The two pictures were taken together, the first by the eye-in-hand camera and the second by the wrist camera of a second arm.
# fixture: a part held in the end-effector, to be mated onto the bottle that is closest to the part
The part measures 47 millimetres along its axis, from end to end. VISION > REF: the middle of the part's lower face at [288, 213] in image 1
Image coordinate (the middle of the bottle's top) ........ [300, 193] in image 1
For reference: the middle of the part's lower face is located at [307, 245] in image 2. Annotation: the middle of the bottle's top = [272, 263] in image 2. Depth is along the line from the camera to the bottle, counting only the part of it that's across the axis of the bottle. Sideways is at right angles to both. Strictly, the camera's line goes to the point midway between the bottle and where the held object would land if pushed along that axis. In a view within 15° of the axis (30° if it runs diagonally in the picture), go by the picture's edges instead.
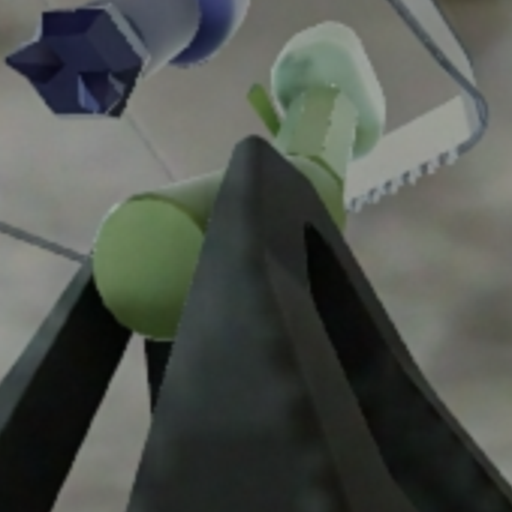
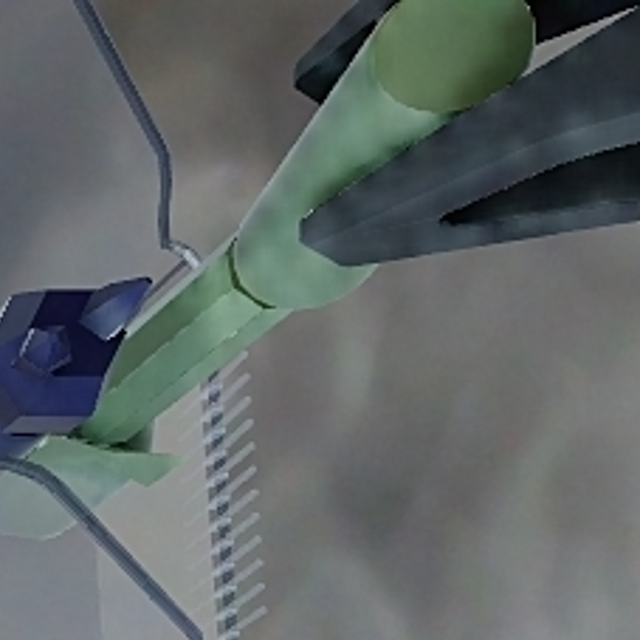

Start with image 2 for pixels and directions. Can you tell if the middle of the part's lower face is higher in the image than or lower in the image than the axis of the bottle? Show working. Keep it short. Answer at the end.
Leading end at [307, 245], bottle at [272, 263]
Gap along the axis ≈ 7.0 mm
Pushed straight on, it lands at [274, 272]
Its miss has a component of 8.0 px toward the bottom of the picture
Scale that way ≈ 6.15 px/mm
Offset = 8.0 / 6.15 = 1.3 mm
So: lower
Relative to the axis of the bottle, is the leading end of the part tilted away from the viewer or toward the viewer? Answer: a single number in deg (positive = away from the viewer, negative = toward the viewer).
+18
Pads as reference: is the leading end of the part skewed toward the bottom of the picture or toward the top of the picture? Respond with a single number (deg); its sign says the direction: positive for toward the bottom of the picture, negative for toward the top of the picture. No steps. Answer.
0
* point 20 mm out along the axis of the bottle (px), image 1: [286, 243]
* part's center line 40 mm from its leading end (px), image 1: [178, 257]
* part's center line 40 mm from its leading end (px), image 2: [426, 80]
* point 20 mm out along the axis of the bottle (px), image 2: [372, 179]
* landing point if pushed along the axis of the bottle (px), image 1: [293, 197]
